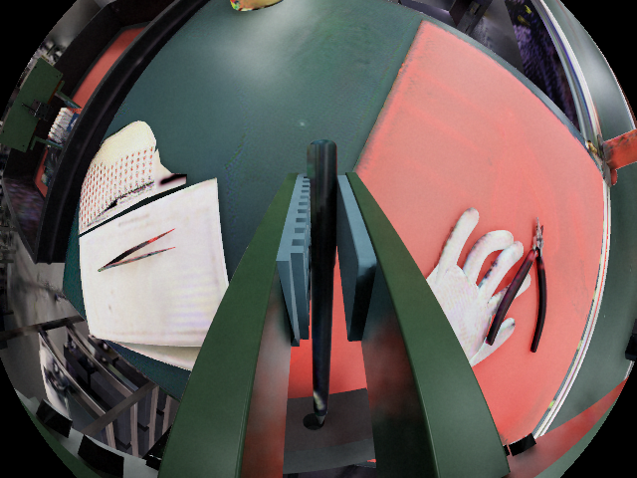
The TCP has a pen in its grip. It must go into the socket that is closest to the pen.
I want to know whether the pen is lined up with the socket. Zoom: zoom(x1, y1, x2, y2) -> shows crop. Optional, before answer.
zoom(270, 360, 370, 460)
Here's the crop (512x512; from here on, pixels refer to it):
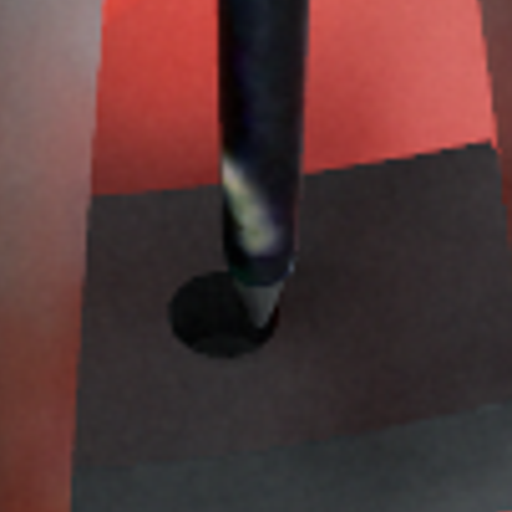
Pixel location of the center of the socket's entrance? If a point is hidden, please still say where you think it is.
(223, 313)
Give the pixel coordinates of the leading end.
(258, 321)
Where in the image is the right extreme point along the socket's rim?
(279, 313)
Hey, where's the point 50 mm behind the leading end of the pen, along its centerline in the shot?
(262, 44)
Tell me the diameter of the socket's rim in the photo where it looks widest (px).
112 px
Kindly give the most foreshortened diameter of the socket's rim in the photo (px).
86 px
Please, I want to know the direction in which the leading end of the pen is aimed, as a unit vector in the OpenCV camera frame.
[0.00, 0.97, 0.26]
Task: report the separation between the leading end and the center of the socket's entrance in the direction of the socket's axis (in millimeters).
2.7 mm
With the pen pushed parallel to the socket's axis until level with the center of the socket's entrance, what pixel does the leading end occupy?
(258, 332)
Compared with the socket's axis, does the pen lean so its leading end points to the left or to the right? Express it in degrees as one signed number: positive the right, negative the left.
0
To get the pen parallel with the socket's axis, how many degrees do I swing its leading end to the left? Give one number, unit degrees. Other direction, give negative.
0
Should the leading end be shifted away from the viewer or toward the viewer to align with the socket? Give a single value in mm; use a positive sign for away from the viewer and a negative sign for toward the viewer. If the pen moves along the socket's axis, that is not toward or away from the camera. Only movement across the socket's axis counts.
2.8
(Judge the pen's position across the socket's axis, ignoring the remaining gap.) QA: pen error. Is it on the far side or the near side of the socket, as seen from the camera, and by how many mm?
Near side, 2.8 mm
